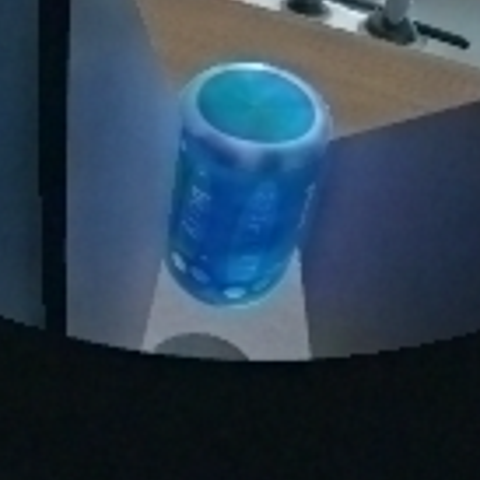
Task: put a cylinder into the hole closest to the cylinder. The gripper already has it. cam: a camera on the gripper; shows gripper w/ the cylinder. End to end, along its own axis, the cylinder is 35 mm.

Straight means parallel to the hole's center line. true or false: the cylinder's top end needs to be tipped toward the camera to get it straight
false
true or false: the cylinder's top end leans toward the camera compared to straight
true
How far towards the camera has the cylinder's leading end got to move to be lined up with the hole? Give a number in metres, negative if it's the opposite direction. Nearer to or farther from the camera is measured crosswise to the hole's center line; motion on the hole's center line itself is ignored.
0.0004
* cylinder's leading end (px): [224, 260]
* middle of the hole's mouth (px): [199, 378]
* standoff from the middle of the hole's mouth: 0.0344 m
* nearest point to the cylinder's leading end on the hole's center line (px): [223, 262]
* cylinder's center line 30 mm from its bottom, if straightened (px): [252, 115]
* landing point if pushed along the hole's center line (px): [200, 377]
